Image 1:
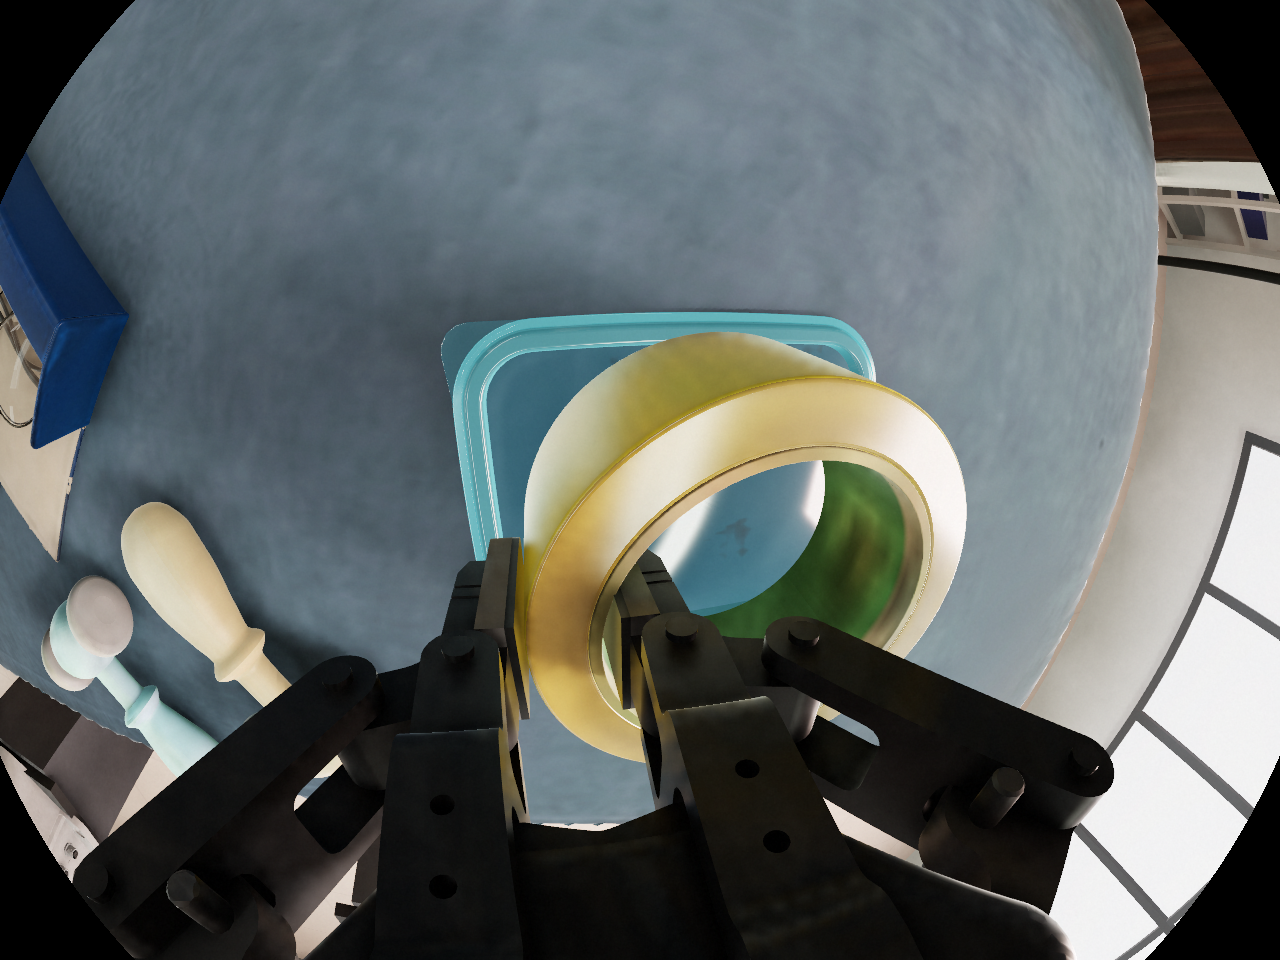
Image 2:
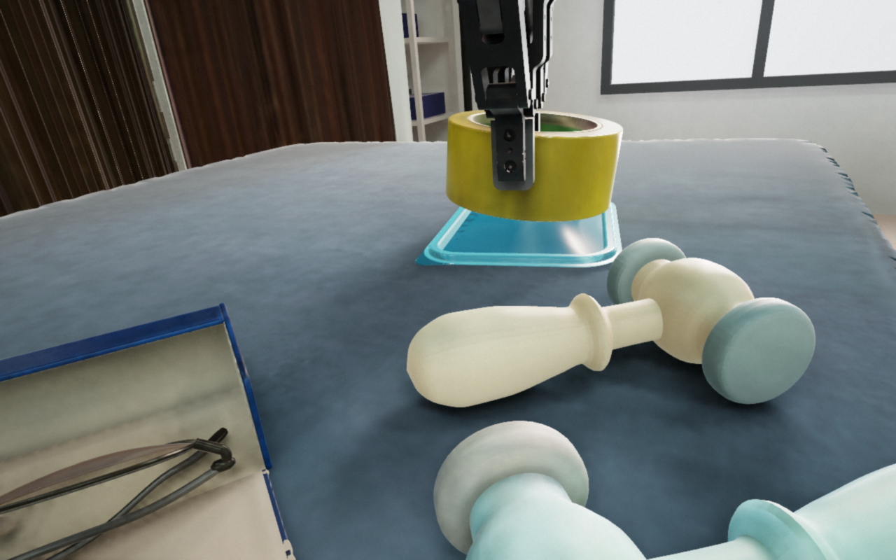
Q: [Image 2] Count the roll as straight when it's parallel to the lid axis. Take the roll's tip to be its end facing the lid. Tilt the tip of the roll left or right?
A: Right
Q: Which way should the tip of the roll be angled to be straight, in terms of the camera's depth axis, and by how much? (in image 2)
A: Toward the camera, 2°
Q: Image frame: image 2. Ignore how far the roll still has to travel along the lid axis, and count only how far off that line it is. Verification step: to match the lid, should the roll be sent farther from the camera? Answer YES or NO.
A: YES
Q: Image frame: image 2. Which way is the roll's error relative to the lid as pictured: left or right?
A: Left
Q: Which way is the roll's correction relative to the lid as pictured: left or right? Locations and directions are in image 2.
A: Right
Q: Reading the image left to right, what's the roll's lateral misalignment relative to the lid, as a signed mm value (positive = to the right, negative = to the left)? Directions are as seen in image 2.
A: -0.6 mm
